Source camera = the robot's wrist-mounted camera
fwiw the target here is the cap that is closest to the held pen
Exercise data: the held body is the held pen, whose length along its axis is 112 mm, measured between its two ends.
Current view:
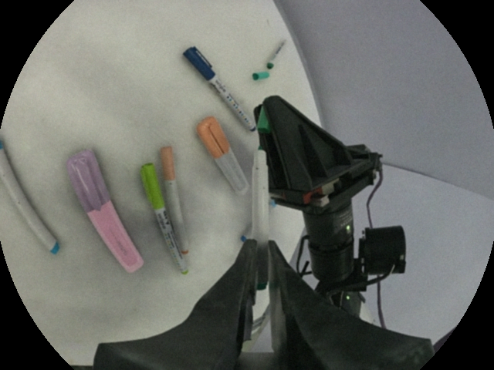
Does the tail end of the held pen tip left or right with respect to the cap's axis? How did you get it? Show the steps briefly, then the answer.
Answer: Leading end at (259, 145)
50 mm back along its center line: (260, 206)
If it were straight, that would be at (245, 204)
The difference has a component of 14.3 px right
At about 1.3 px/mm, that's 14.3 / 1.3 = 11.0 mm
Its tail end leans asin(11.0 / 50) = 13° that way, so its leading end points left
=> Right
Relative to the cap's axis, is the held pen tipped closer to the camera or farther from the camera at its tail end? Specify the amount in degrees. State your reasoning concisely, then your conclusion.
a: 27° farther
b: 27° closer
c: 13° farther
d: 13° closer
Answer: If it were straight, the held pen would be seen about 74° from end-on
It's seen about 61° from end-on
Its tail end leans 74 - 61 = 13° closer to the camera, so its leading end points farther from the camera
=> d
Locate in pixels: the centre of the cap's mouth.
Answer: (263, 130)
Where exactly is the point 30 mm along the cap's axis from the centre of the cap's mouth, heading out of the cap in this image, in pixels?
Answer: (255, 164)
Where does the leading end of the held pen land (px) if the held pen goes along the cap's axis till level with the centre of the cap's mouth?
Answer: (263, 131)
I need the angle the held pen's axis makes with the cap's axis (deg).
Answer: 19
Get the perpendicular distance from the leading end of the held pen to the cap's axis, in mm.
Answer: 1.6
